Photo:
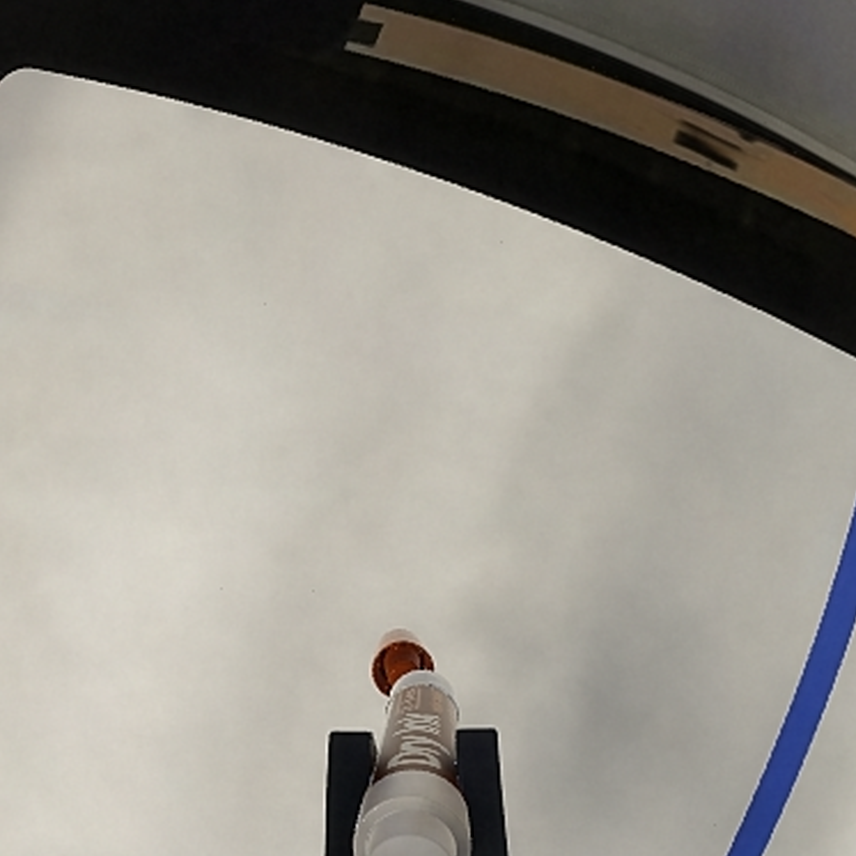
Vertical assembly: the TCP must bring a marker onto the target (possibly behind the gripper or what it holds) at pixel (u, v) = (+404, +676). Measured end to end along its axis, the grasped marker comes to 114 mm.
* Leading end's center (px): (423, 702)
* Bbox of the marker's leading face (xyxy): [389, 669, 456, 734]
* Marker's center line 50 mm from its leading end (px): (418, 760)
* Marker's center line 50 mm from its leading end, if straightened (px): (441, 780)
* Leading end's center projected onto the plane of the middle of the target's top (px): (420, 689)
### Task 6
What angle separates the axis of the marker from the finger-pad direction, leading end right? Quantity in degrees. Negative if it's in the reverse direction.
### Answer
0.7
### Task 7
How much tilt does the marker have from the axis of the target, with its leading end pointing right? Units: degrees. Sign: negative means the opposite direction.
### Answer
4.2
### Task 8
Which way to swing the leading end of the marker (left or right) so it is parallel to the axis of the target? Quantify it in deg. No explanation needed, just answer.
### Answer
Left, 4.2°
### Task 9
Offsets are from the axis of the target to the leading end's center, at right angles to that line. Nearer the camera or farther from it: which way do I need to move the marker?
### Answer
Nearer the camera.
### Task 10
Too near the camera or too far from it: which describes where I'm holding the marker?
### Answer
Too far from it.
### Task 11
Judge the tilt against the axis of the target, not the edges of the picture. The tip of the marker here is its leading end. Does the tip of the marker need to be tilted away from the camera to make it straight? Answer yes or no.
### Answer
no
